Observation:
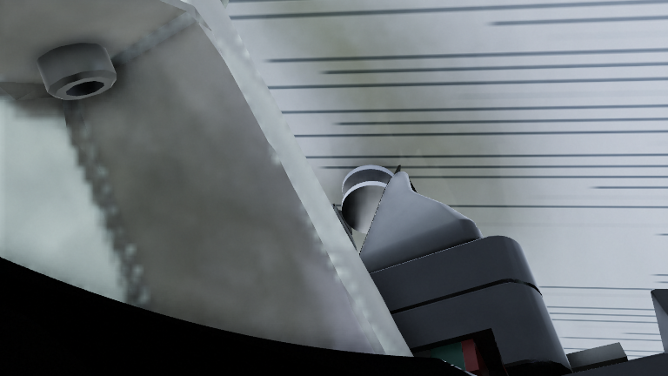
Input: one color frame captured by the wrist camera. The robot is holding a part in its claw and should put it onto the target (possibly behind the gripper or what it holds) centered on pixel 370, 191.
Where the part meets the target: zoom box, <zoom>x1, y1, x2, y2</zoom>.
<zoom>300, 130, 420, 250</zoom>
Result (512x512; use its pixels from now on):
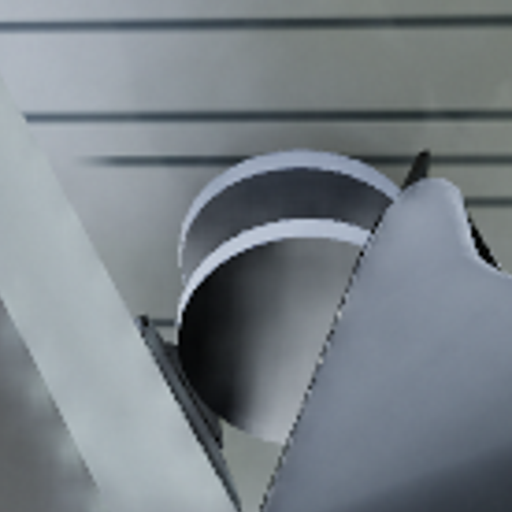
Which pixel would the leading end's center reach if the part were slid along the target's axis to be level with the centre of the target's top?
(309, 241)
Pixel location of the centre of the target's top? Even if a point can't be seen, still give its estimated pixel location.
(301, 265)
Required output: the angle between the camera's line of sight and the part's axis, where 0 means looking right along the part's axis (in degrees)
35.9
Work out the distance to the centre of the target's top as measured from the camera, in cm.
15.8 cm
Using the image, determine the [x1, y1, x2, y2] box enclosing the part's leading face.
[179, 212, 437, 421]
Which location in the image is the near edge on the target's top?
(304, 165)
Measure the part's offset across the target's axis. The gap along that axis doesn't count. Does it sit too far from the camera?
No.
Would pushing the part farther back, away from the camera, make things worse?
No
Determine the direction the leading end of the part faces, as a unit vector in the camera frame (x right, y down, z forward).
[0.07, -0.56, 0.83]
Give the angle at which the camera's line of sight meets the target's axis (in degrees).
39.3
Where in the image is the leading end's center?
(308, 320)
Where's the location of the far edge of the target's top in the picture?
(299, 357)
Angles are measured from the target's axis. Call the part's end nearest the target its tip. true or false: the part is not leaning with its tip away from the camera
false
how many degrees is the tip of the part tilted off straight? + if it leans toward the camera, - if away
-5.0°
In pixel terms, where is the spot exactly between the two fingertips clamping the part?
(306, 315)
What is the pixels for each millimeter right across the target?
12.4
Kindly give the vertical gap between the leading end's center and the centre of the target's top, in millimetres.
9.7
